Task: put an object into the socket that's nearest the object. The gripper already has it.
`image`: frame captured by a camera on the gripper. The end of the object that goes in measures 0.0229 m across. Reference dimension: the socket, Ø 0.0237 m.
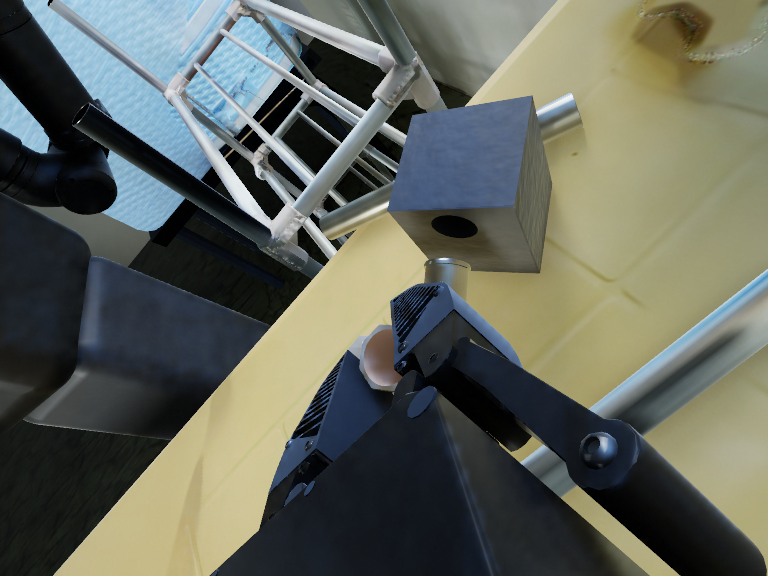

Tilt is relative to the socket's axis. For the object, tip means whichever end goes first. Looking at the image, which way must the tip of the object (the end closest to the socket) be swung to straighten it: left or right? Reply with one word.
right
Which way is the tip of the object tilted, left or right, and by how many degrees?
Left, 7 degrees
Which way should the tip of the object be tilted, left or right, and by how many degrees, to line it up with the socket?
Right, 7 degrees
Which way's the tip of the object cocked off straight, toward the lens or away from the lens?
Toward
